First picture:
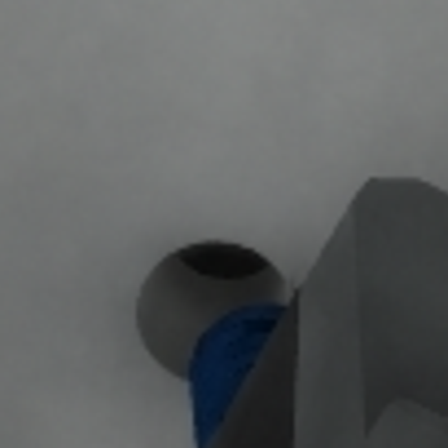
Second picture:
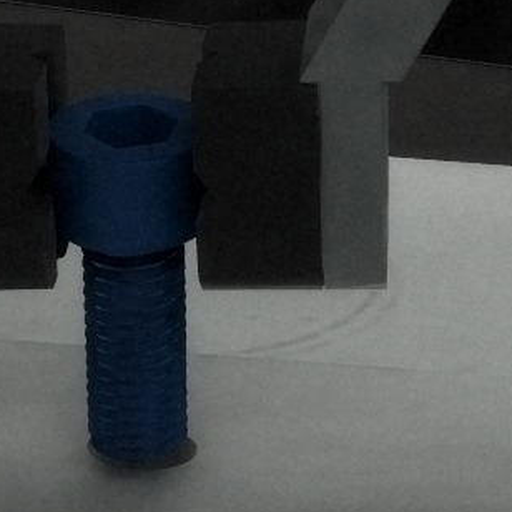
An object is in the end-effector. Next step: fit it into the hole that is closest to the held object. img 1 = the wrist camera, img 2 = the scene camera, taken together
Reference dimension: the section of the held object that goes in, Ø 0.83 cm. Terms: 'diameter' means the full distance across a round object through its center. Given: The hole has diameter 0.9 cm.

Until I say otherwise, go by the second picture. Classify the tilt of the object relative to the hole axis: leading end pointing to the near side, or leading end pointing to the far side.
far side
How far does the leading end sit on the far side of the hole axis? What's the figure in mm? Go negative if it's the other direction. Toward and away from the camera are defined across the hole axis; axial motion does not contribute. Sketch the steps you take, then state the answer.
The second picture: leading end at (138, 434), hole at (142, 446)
The first picture: leading end at (260, 360), hole at (215, 315)
Let g be the gap along the axis, d the offset away from the second picture's camera, and s the offset to the right in the second picture
s ≈ -0.4 mm
In the second picture it looks 0.9 mm out along the axis: 0.92 g + 0.4 d = 0.9
In the first picture it looks 2.9 mm across the axis (right is positive): -0.96 d + 0.26 s = 2.9
Solving: g = 2.3 mm, d = -3.1 mm
Final answer: -3.1
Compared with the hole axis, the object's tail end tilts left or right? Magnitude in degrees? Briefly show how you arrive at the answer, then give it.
Leading end at (138, 434)
20 mm back along its center line: (131, 221)
If it were straight, that would be at (150, 205)
The difference has a component of 18.0 px left
At about 12.59 px/mm, that's 18.0 / 12.59 = 1.4 mm
Its tail end leans asin(1.4 / 20) = 4° that way, so its leading end points right
Final answer: left, 4 degrees
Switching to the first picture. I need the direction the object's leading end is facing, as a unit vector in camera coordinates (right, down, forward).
[-0.16, -0.38, 0.91]
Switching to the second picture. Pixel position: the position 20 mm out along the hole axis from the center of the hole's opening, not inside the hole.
(154, 221)
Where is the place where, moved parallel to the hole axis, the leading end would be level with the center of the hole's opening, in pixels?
(136, 461)
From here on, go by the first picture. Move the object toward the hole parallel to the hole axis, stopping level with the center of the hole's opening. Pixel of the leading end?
(262, 340)
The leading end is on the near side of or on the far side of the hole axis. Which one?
far side
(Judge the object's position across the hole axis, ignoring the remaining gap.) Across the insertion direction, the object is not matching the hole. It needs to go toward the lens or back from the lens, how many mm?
Toward the lens, 1.3 mm.
